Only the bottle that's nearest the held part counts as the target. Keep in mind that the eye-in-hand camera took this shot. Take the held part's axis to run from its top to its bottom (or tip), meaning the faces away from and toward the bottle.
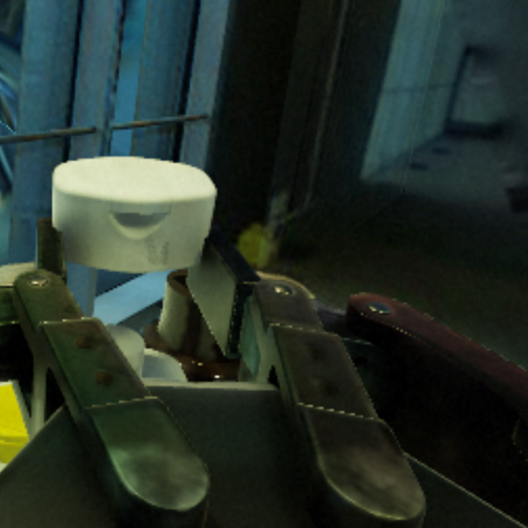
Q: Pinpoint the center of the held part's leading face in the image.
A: [125, 244]
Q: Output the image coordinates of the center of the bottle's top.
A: [116, 338]
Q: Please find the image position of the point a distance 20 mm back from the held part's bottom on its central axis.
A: [132, 185]
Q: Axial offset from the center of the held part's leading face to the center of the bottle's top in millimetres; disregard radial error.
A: 32 mm
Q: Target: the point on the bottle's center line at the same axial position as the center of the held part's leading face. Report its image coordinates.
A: [125, 244]
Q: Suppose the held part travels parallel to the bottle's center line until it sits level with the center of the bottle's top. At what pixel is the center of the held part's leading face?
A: [116, 338]
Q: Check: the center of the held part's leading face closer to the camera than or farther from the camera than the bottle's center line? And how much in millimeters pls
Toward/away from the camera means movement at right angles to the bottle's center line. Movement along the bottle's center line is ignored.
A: 0 mm
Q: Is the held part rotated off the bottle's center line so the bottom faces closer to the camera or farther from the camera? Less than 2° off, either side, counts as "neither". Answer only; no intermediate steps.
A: Farther
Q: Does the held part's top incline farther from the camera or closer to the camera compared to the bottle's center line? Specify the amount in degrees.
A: Closer, 10.8°
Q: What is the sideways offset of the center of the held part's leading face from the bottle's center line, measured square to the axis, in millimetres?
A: 0 mm
